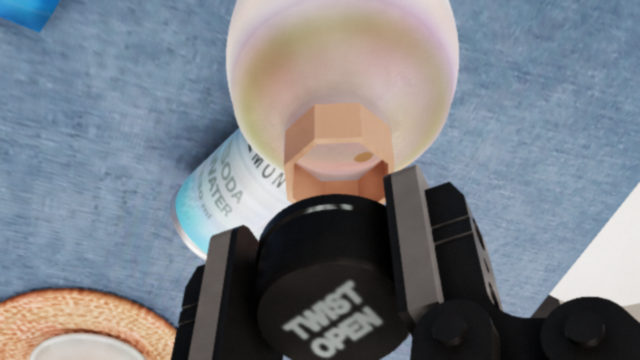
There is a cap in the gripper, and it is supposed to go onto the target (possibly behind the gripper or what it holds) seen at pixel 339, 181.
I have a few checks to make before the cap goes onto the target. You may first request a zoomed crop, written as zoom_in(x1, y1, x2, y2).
zoom_in(200, 70, 490, 360)
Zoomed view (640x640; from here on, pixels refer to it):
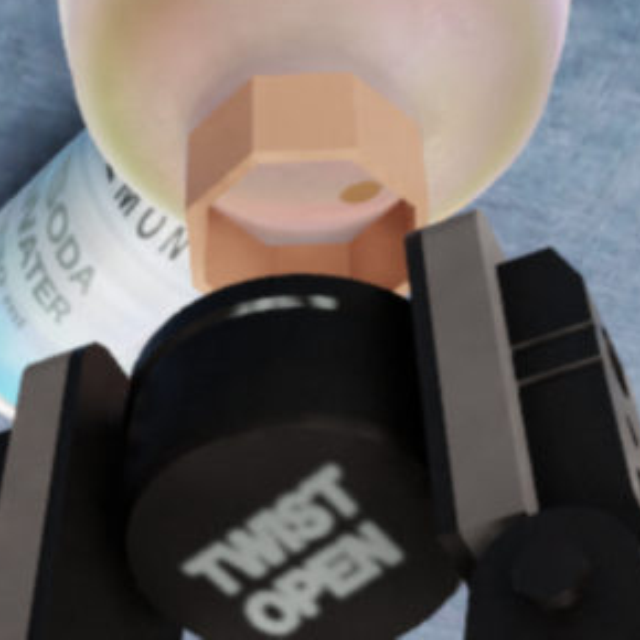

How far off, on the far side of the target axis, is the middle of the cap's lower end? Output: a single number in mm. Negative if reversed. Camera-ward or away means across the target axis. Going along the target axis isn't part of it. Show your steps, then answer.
Leading end at [303, 410], target at [307, 245]
Gap along the axis ≈ 26.9 mm
Pushed straight on, it lands at [296, 225]
Its miss has a component of 20.1 px closer to the camera
Scale that way ≈ 7.25 px/mm
Offset = 20.1 / 7.25 = 2.8 mm
=> -2.8

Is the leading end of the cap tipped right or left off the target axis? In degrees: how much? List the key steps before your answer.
Leading end at [303, 410]
10 mm back along its center line: [302, 489]
If it were straight, that would be at [305, 492]
The difference has a component of 3.0 px left
At about 11.34 px/mm, that's 3.0 / 11.34 = 0.3 mm
Its back end leans asin(0.3 / 10) = 2° that way, so its leading end points right
=> right, 2°

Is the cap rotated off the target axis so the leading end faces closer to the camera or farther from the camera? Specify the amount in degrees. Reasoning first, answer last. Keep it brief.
Leading end at [303, 410]
10 mm back along its center line: [302, 489]
If it were straight, that would be at [305, 492]
The difference has a component of 3.1 px closer to the camera
At about 7.57 px/mm, that's 3.1 / 7.57 = 0.4 mm
Its back end leans asin(0.4 / 10) = 2° that way, so its leading end points farther from the camera
=> farther, 2°
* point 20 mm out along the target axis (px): [313, 378]
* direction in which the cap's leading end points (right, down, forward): [0.02, -0.61, 0.79]
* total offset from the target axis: 3.0 mm
